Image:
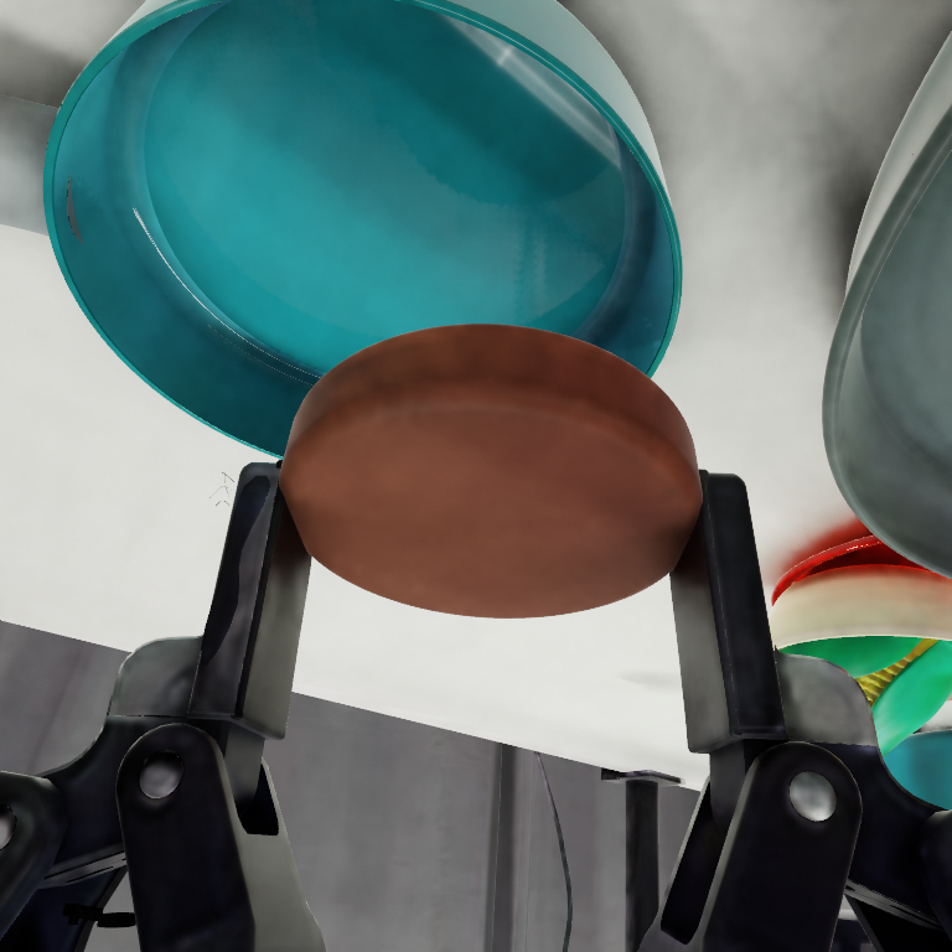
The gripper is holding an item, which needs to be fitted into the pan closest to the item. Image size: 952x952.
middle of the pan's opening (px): [372, 320]
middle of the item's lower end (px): [494, 465]
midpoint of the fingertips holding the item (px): [491, 462]
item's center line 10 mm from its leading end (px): [491, 517]
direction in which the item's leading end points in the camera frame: [0.06, -0.82, 0.58]
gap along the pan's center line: 32 mm
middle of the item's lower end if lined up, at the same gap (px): [345, 456]
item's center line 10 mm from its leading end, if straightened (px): [491, 518]
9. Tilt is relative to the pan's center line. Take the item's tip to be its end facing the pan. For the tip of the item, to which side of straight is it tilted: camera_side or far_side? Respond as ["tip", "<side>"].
["tip", "far_side"]
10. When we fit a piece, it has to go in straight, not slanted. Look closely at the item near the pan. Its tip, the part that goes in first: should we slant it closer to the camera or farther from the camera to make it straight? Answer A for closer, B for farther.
A
